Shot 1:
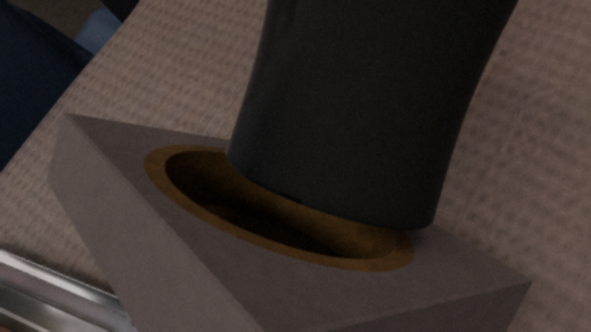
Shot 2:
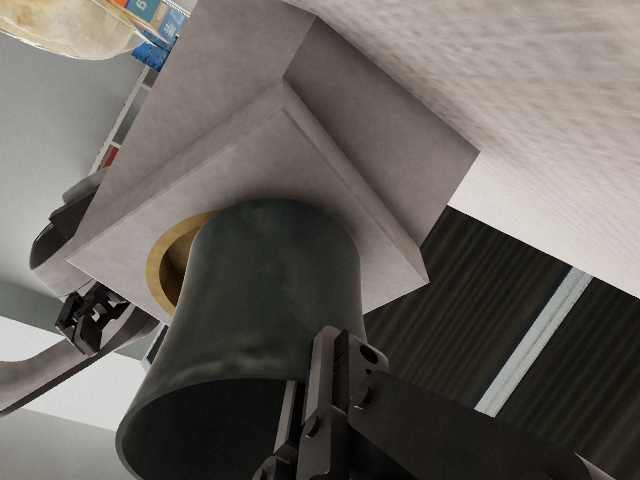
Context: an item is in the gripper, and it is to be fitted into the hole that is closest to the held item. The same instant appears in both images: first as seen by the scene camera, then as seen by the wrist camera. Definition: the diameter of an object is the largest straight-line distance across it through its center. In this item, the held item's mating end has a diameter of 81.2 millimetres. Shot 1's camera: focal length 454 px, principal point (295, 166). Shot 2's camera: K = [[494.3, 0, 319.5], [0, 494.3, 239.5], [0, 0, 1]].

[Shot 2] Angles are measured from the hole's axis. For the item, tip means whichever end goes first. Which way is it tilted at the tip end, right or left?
right
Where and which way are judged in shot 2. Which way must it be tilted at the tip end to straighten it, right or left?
left
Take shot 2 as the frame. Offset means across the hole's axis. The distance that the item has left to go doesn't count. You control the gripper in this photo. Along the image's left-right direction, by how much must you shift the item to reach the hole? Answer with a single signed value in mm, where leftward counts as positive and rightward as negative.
+15.9 mm
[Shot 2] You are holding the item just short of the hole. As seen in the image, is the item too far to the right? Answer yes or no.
Yes
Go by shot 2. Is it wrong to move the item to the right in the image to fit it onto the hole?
Yes
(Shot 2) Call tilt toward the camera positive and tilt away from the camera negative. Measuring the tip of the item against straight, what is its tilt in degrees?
-2.5°
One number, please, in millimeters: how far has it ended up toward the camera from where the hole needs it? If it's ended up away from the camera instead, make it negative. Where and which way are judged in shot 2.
+16.9 mm
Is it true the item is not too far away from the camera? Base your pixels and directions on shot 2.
Yes
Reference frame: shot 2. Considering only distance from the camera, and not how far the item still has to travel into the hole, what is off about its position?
It is too close to the camera
